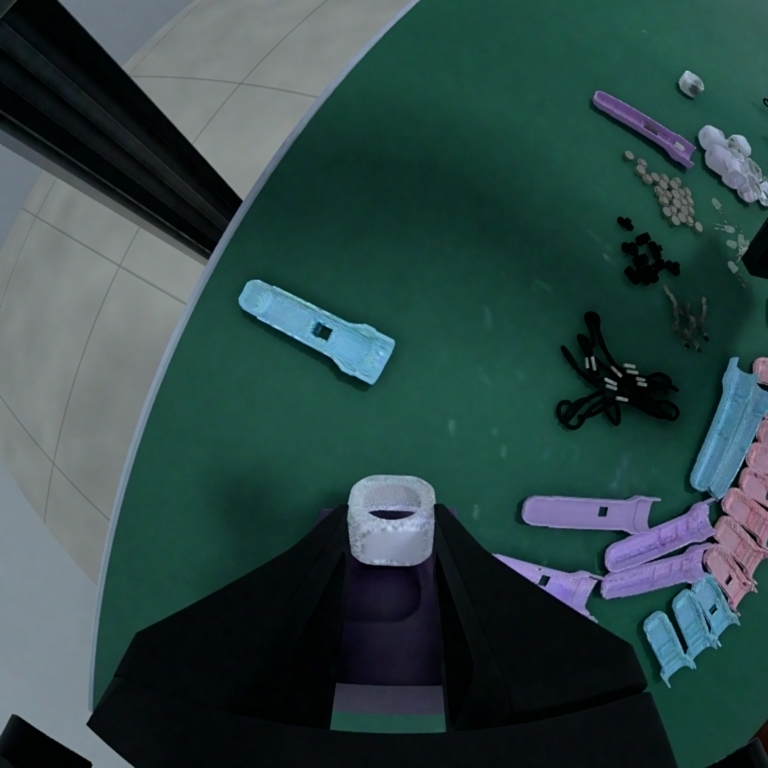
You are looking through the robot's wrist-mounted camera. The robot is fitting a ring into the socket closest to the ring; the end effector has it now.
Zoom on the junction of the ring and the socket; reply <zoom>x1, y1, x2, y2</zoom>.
<zoom>280, 420, 520, 660</zoom>
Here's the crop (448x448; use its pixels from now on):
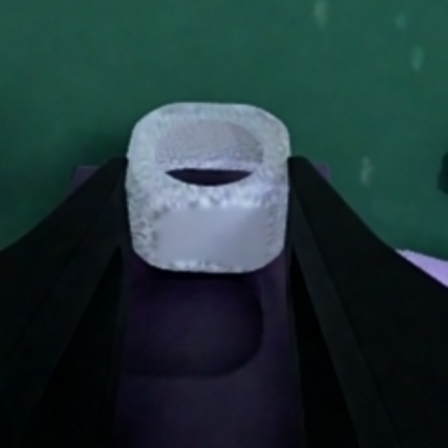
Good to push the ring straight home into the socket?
Not yet. Swing the ring's tail end 4 degrees left, pivoting on its leading end. Shift the ring 7 mm left and 9 mm toward the camera. Then push it straight in.
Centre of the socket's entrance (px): (180, 309)
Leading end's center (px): (208, 214)
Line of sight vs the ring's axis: 44 degrees
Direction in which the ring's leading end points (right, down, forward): [0.01, 0.92, 0.39]
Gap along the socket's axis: 15 mm
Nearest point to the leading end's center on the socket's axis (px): (172, 256)
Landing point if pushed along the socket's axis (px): (214, 268)
